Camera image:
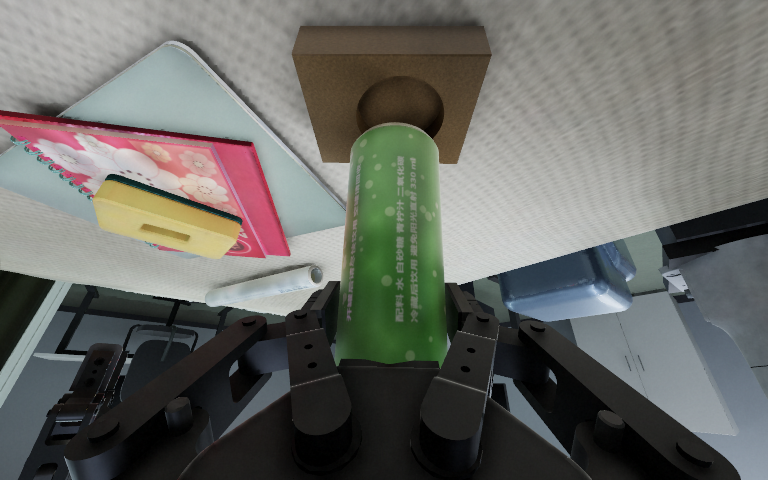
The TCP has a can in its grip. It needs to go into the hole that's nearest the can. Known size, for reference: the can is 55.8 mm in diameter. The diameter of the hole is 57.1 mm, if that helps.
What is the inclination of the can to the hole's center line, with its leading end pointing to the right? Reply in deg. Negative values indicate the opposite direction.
1
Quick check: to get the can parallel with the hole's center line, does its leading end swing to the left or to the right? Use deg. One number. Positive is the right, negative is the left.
-1
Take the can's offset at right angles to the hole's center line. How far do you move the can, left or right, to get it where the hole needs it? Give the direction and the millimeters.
3 mm right
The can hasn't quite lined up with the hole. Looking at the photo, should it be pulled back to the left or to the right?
It should be pulled back to the right.
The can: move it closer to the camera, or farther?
Closer
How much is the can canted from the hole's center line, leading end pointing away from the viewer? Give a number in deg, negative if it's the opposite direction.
-9
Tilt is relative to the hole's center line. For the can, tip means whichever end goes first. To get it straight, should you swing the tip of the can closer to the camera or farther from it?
farther
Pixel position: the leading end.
[394, 148]
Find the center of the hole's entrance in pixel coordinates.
[399, 119]
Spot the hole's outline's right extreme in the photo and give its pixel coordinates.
[443, 118]
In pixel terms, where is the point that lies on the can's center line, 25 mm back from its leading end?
[393, 182]
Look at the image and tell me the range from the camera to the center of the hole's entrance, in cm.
19.7 cm
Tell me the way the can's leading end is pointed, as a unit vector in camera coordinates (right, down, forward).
[0.03, -0.95, 0.33]
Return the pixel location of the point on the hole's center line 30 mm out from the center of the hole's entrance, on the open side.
[400, 152]
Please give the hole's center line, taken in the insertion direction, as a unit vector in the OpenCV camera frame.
[0.02, -0.88, 0.47]
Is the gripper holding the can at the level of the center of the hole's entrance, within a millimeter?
no
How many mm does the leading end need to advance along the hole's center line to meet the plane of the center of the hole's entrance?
18 mm
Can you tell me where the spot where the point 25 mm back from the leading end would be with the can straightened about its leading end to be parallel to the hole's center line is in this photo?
[394, 178]
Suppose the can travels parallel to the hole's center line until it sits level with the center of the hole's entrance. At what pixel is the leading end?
[394, 129]
